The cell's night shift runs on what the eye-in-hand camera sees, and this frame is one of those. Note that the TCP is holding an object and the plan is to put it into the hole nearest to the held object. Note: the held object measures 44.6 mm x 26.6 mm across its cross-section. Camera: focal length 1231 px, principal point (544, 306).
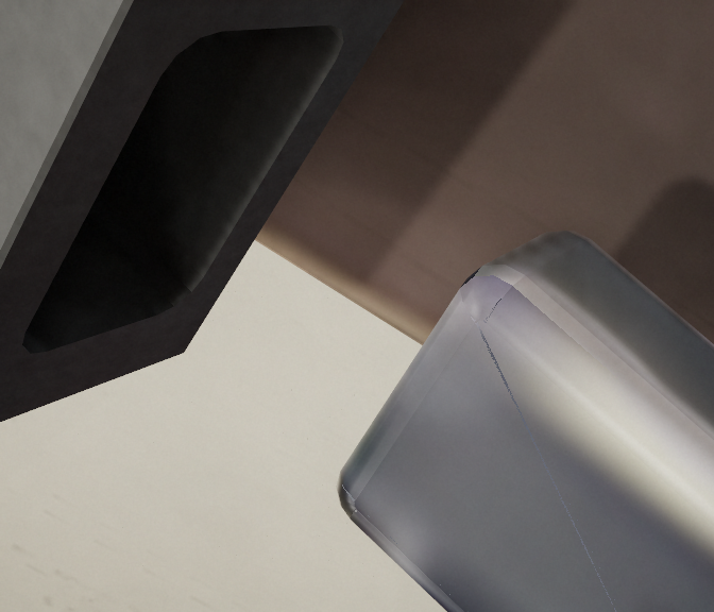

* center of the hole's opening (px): (185, 192)
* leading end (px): (438, 353)
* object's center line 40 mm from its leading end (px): (671, 563)
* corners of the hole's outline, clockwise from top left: (183, 33), (358, 23), (186, 305), (8, 364)
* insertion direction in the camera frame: [-0.70, -0.69, 0.18]
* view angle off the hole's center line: 64.8 degrees
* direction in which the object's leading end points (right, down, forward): [-0.74, -0.65, 0.17]
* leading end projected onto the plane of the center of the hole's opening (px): (300, 213)
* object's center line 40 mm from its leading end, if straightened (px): (658, 577)
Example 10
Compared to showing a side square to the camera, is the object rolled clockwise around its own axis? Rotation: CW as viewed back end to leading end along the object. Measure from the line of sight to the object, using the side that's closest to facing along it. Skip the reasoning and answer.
no
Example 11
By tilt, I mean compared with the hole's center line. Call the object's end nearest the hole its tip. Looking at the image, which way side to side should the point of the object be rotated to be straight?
Right
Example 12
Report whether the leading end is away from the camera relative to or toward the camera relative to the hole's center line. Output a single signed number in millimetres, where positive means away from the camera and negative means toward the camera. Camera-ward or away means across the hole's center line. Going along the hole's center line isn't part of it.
29
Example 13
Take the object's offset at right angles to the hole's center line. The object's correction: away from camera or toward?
Toward the camera.
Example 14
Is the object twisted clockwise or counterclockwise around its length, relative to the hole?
counterclockwise
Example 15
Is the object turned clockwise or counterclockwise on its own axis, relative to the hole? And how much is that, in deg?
counterclockwise, 2.9 degrees
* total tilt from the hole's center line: 3.2 degrees
